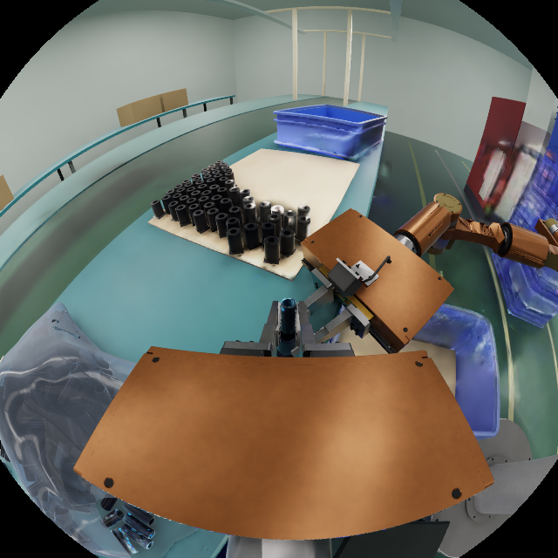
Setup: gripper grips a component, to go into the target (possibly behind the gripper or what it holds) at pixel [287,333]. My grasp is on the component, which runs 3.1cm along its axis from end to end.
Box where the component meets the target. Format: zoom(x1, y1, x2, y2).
zoom(230, 280, 330, 380)
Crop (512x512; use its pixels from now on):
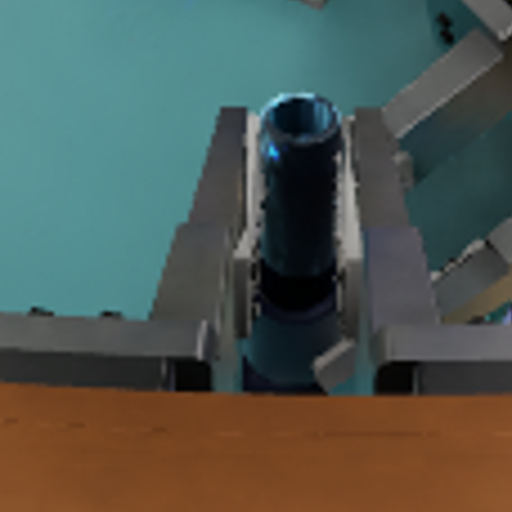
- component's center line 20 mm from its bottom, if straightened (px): (301, 192)
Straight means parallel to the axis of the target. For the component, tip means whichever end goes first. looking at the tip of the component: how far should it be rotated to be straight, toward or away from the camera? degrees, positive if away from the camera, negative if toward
+14.3°
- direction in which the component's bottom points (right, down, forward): [0.02, 0.82, 0.57]
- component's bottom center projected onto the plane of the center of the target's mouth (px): (298, 275)
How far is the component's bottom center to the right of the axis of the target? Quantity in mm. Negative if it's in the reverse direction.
+0.5
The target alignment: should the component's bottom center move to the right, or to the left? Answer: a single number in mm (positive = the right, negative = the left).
-0.5
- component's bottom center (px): (299, 252)
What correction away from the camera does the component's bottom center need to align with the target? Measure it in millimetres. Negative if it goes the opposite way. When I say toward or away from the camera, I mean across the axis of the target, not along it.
-0.1
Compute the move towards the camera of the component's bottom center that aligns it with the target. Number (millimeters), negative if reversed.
+0.1
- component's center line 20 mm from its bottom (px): (300, 168)
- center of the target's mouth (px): (295, 275)
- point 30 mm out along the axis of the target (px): (298, 189)
